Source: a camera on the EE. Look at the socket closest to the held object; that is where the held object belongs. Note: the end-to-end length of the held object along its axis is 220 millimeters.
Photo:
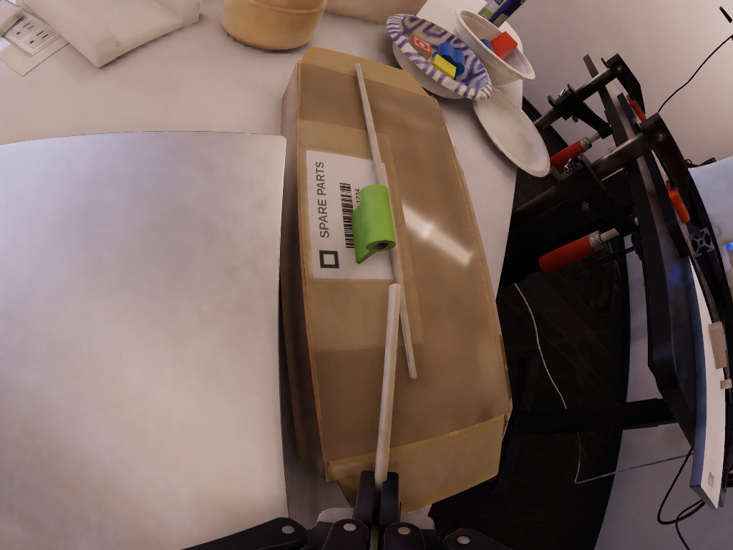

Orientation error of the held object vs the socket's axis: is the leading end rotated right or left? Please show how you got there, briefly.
Leading end at [395, 284]
50 mm back along its center line: [387, 405]
If it were straight, that would be at [409, 405]
The difference has a component of 22.1 px left
At about 2.5 px/mm, that's 22.1 / 2.5 = 8.8 mm
Its tail end leans asin(8.8 / 50) = 10° that way, so its leading end points right
=> Right

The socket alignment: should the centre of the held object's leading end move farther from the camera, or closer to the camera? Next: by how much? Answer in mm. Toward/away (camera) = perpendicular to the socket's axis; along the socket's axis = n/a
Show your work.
Leading end at [395, 284], socket at [380, 246]
Gap along the axis ≈ 19.1 mm
Pushed straight in, it lands at [389, 242]
Its miss has a component of 2.2 px closer to the camera
Scale that way ≈ 0.83 px/mm
Offset = 2.2 / 0.83 = 2.7 mm
=> Farther, 2.7 mm

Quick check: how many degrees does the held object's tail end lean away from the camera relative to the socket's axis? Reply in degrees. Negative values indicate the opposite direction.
1
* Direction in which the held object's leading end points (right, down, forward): [0.07, -0.96, 0.26]
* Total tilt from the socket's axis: 10°
